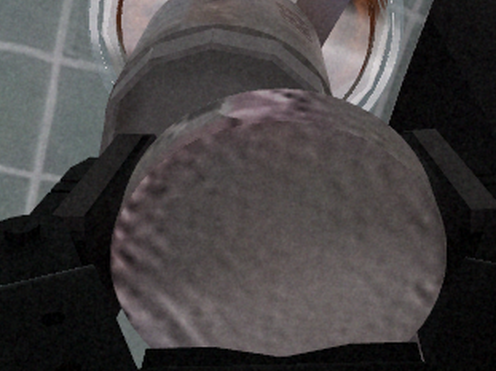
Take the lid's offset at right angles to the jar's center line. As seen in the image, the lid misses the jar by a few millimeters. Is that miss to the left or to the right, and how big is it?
To the right, 12.1 mm
